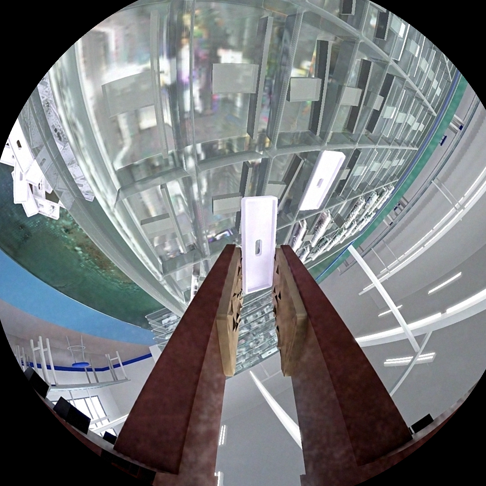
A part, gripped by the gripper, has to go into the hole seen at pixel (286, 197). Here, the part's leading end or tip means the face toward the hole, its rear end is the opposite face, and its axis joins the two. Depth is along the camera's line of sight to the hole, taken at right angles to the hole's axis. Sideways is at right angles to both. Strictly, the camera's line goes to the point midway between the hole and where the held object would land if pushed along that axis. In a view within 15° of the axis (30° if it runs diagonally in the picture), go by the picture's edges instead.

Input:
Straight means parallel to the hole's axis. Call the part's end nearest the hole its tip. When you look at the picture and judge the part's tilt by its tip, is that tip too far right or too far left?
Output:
The tip is too far left.

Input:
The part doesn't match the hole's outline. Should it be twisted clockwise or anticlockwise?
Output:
anticlockwise

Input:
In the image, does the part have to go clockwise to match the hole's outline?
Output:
No.

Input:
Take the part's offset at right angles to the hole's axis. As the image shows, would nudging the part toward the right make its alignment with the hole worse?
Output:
No

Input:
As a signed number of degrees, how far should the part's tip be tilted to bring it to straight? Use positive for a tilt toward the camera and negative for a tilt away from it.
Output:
+29°

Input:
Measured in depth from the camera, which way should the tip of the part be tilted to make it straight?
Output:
Toward the camera

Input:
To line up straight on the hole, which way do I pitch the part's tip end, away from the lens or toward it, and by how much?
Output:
Toward the lens, 29°
